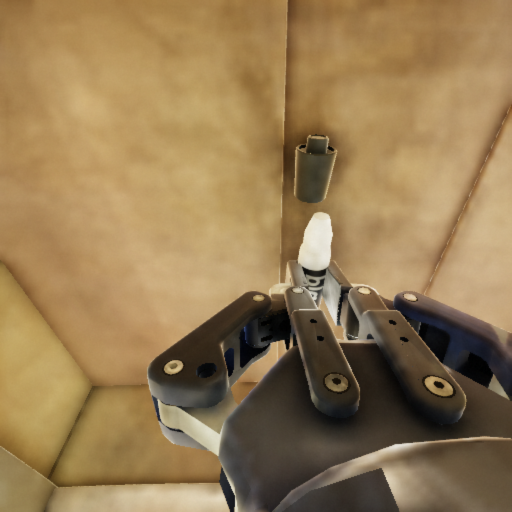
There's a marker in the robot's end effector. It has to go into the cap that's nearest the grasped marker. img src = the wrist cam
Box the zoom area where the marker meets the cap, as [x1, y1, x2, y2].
[260, 160, 410, 310]
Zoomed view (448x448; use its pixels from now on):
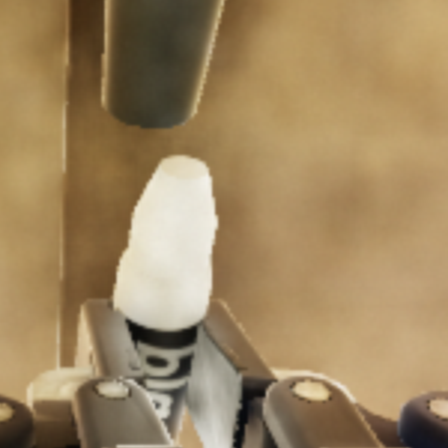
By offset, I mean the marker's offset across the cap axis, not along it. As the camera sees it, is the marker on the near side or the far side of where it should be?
the near side
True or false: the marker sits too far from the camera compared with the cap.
False
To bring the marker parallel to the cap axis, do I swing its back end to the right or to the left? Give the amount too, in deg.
0 deg
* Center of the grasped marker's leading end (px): (184, 167)
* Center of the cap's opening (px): (148, 107)
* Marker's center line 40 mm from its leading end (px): (151, 346)
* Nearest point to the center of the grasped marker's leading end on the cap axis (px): (141, 154)
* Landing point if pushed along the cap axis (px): (192, 119)
